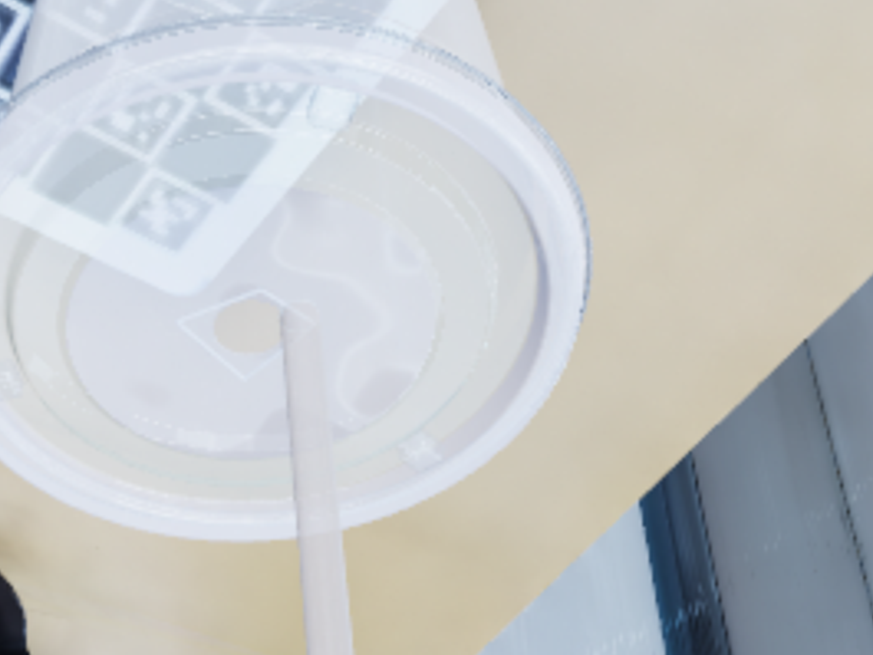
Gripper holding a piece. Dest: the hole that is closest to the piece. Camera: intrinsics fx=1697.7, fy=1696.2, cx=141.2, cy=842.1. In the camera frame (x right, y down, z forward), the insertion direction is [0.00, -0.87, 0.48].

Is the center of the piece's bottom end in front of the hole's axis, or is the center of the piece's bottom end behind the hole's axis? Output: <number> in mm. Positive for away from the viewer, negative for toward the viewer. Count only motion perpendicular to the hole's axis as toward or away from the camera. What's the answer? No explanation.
-6.7

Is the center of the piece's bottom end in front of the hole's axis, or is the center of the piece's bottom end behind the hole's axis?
In front

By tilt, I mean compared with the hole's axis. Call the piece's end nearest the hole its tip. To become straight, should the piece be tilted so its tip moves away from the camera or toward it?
It should be tilted so its tip moves toward the camera.

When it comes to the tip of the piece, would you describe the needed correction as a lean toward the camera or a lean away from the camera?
Toward

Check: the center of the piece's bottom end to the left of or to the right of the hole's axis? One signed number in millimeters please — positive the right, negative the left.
8.7

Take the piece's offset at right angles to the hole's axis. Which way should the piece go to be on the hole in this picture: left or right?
left

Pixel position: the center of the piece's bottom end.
[299, 316]

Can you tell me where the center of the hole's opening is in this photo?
[242, 336]

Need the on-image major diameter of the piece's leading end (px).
41 px

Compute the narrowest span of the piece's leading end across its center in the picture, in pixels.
33 px

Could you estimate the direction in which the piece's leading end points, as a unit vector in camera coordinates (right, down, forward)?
[-0.01, -0.83, 0.56]

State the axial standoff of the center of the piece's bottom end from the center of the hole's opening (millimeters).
3.6 mm

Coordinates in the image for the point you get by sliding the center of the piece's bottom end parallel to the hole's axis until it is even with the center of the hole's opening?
[298, 298]

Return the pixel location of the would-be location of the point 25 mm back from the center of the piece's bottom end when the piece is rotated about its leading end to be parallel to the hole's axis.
[307, 444]

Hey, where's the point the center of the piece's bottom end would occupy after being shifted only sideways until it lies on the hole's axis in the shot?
[242, 353]
